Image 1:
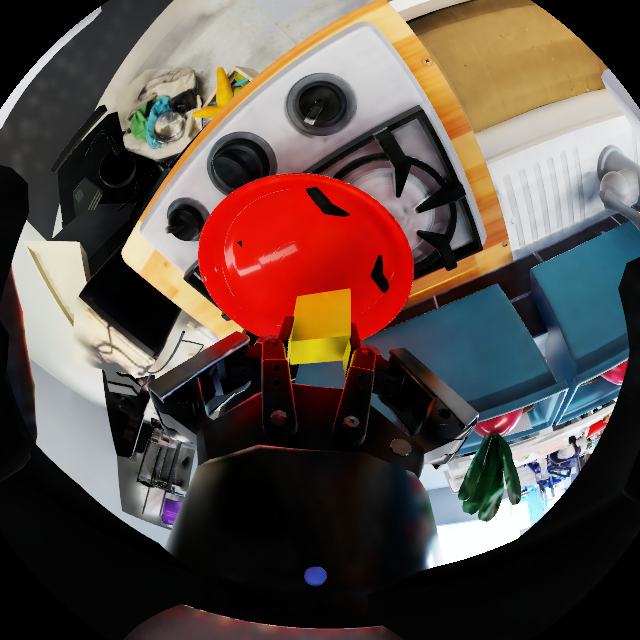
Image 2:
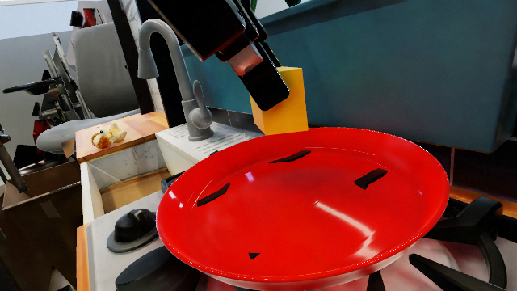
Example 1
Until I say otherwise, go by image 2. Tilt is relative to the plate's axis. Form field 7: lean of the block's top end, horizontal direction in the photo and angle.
Right, 2°

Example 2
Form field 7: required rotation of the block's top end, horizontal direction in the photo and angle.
Left, 2°

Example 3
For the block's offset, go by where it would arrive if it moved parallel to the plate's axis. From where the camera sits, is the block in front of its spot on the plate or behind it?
behind

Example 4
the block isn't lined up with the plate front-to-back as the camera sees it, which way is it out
back, away from the camera

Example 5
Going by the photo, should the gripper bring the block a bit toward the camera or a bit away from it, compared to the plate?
A bit toward the camera, 19.2 mm.

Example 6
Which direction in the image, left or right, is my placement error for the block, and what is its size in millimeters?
Left, 1.9 mm
